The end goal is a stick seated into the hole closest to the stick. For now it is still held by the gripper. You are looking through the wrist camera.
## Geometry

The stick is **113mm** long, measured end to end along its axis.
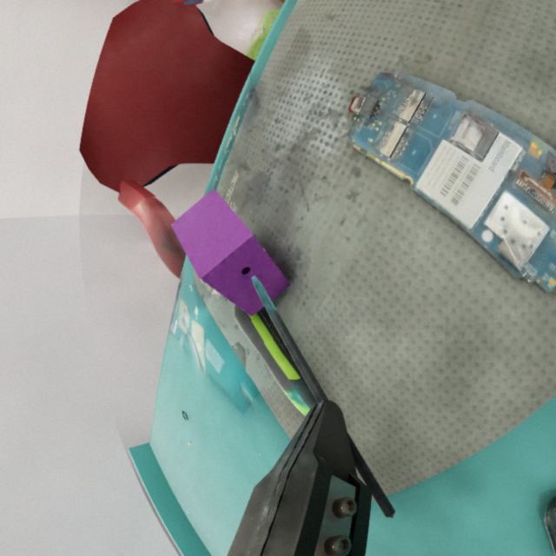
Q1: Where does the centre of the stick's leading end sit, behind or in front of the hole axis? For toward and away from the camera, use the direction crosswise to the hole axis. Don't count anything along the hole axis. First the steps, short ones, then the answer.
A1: Leading end at (253, 277), hole at (245, 270)
Gap along the axis ≈ 10.0 mm
Pushed straight in, it lands at (243, 263)
Its miss has a component of 7.6 px toward the viewer
Scale that way ≈ 1.28 px/mm
Offset = 7.6 / 1.28 = 5.9 mm
Answer: In front
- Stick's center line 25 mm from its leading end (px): (278, 322)
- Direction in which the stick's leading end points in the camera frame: [-0.44, -0.72, 0.54]
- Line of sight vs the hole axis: 53 deg
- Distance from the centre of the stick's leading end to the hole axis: 6.0 mm
